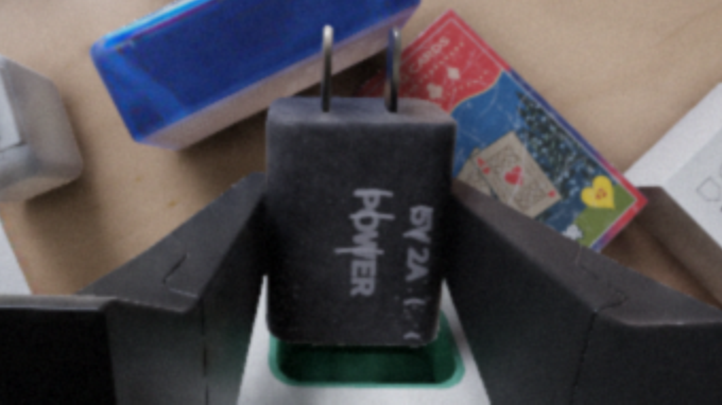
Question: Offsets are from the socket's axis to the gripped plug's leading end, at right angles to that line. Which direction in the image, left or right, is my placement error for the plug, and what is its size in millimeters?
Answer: Left, 3 mm
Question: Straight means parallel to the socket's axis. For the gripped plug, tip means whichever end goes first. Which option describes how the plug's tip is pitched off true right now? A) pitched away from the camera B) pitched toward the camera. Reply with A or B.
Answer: B
